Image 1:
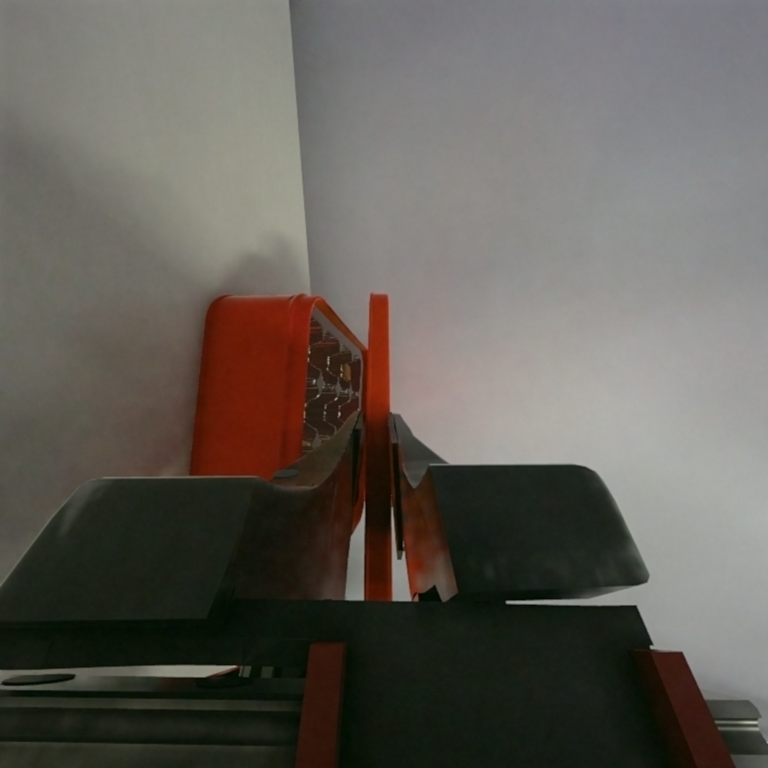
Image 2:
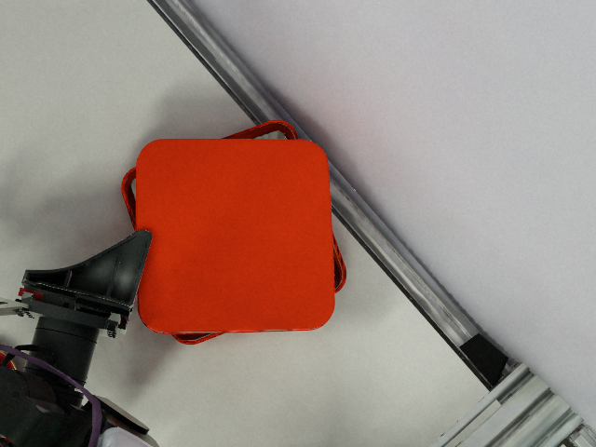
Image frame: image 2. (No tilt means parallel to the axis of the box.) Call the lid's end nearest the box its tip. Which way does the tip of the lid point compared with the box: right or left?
Left

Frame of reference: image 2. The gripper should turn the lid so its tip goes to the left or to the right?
So the tip goes to the right.

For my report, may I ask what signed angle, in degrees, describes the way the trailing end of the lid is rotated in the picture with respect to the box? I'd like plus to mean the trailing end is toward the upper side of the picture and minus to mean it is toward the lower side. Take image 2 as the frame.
+5°

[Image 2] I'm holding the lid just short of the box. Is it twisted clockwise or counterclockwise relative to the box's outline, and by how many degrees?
Clockwise, 18 degrees.

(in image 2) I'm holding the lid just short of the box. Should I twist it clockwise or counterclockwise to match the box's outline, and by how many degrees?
Counterclockwise, 18 degrees.

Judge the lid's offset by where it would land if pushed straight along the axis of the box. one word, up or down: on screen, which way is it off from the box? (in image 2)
down
